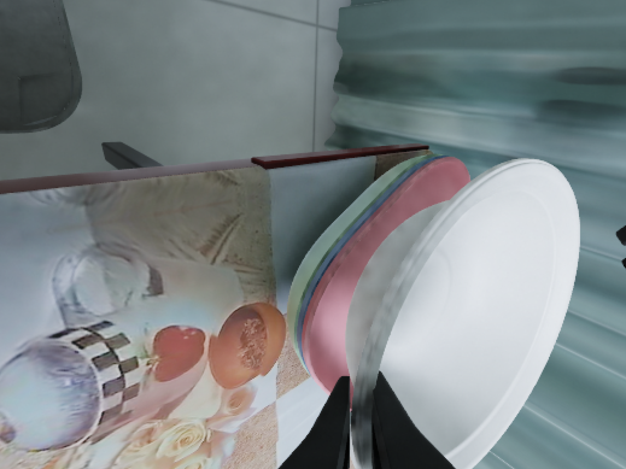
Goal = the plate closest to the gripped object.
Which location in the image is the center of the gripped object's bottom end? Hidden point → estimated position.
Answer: [412, 298]
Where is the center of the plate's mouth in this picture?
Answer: [411, 296]
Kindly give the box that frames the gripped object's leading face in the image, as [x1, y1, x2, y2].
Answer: [349, 220, 462, 371]
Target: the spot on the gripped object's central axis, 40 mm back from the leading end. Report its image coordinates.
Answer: [488, 337]
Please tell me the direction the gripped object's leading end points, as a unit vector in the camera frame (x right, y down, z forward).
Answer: [-0.60, -0.28, 0.75]
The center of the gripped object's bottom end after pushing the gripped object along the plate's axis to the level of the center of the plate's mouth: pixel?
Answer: [388, 285]
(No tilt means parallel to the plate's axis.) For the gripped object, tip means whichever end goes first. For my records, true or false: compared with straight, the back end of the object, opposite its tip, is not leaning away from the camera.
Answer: True
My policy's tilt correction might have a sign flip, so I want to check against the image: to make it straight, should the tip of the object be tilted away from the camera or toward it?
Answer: The tip should be tilted toward the camera.
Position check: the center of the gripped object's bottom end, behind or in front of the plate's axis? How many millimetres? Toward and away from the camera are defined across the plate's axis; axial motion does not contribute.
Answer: in front, 31.8 mm
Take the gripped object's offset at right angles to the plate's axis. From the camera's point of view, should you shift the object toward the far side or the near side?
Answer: The far side
